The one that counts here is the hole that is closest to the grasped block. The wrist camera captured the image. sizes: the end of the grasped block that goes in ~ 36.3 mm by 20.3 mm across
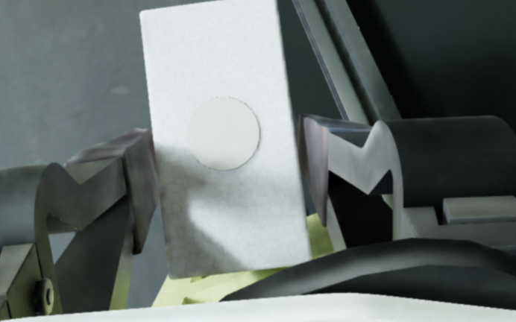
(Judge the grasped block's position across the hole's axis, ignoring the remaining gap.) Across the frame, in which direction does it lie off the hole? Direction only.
right
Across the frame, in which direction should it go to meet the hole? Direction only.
left
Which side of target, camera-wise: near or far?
Near.
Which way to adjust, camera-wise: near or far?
Far.
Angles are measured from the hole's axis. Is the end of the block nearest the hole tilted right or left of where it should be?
left
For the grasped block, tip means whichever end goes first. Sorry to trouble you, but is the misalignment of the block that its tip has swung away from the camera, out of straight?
No
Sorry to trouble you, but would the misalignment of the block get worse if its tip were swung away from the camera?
No
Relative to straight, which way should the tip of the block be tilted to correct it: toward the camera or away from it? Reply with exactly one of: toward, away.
away
